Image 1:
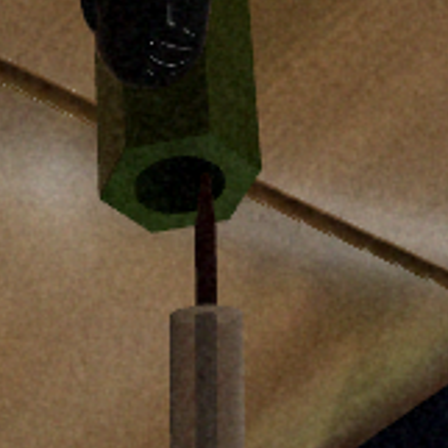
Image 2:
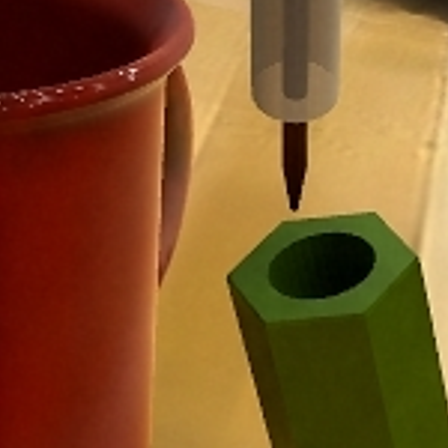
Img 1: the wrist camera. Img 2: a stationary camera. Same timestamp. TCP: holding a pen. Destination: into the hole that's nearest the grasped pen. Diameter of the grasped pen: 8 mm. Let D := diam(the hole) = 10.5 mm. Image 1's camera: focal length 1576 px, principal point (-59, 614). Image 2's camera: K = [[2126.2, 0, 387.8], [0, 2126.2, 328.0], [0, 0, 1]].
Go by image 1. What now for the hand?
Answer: Swing the pen's back end 3° to the right and 18° toward the viewer, pivoting on its leading end. Shift the pen 3.0 mm to the left and 5.5 mm away from the viewer. Then push it straight in.
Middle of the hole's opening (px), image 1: (179, 185)
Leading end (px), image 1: (205, 173)
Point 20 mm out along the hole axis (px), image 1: (186, 333)
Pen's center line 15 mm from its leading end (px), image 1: (206, 306)
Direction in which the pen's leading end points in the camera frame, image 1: [0.01, -1.00, 0.08]
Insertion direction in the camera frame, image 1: [0.02, -0.92, 0.39]
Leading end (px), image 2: (294, 208)
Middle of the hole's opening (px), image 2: (321, 265)
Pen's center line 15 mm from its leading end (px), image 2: (295, 99)
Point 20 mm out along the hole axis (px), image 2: (280, 88)
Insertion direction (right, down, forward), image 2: [0.17, 0.78, 0.61]
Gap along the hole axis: 3.0 mm
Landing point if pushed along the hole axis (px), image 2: (300, 232)
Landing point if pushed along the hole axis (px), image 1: (204, 152)

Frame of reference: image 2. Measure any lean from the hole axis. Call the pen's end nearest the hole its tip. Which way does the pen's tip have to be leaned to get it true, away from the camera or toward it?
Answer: Toward

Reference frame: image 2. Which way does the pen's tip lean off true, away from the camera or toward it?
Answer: Away
